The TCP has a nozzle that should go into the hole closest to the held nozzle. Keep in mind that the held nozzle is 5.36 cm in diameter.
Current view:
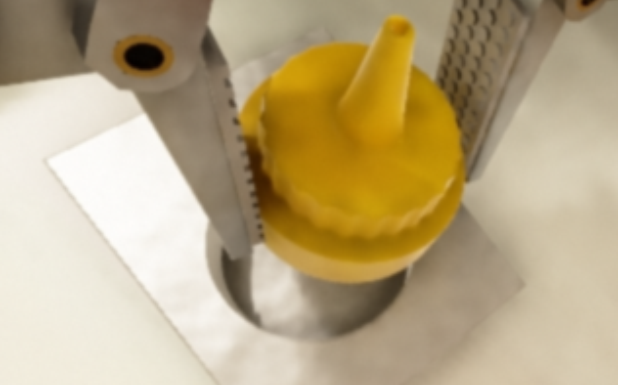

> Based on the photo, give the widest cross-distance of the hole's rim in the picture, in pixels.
210 px
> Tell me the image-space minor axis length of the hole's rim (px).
191 px
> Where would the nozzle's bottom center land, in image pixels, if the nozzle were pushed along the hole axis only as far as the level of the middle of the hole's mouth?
(349, 195)
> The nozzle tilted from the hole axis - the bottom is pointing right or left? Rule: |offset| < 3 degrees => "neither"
left
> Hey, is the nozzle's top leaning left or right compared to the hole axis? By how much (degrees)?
right, 8 degrees
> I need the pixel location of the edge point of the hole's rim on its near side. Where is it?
(329, 338)
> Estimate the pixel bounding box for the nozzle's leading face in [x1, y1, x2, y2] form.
[238, 101, 442, 283]
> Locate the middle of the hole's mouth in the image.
(315, 240)
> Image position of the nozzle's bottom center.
(348, 188)
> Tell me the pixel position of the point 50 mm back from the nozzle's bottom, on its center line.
(383, 80)
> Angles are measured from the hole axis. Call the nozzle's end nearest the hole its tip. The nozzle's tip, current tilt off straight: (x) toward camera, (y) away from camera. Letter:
x
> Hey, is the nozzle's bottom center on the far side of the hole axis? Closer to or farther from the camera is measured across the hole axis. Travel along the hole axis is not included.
yes
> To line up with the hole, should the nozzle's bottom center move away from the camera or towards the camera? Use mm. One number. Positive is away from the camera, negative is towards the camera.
-11.9
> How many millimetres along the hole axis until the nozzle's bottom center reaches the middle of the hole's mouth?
6.4 mm
